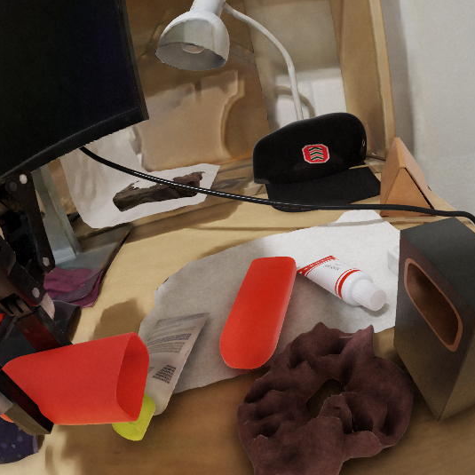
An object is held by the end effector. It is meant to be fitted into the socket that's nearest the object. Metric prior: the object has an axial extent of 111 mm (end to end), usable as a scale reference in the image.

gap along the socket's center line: 133.4 mm

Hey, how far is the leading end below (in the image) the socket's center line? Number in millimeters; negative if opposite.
-5.6

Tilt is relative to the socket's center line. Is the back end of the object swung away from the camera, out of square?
Yes

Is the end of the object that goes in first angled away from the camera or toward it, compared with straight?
toward
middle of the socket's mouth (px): [429, 302]
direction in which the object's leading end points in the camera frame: [0.97, -0.22, 0.04]
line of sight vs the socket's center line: 64°

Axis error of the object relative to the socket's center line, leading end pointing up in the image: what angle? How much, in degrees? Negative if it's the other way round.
-4
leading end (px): [133, 374]
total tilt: 5°
